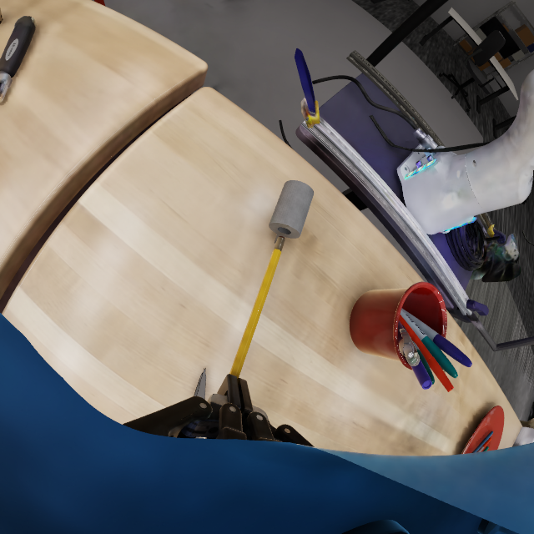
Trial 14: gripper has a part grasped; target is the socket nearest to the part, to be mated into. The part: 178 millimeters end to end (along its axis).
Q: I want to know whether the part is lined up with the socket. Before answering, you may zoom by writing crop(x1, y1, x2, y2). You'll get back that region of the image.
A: crop(220, 200, 320, 300)
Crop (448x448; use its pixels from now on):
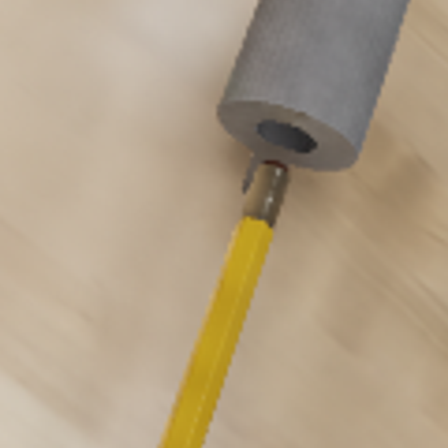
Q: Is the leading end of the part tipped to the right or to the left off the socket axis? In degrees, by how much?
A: 0°
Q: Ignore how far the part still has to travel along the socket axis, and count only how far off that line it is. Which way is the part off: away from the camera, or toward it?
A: away
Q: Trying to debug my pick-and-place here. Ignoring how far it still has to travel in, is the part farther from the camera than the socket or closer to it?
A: Farther
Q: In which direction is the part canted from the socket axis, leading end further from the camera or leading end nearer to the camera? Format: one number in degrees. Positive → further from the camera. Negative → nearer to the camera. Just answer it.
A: 13
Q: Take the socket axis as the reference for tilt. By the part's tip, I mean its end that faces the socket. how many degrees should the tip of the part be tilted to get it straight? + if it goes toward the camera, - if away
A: +13°
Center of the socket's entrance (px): (286, 137)
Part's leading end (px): (275, 167)
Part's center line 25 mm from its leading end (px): (240, 271)
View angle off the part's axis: 57°
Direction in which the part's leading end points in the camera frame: [0.30, -0.85, 0.44]
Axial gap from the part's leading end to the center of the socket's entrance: 4.0 mm
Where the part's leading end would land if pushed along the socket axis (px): (281, 150)
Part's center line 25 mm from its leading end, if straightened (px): (235, 280)
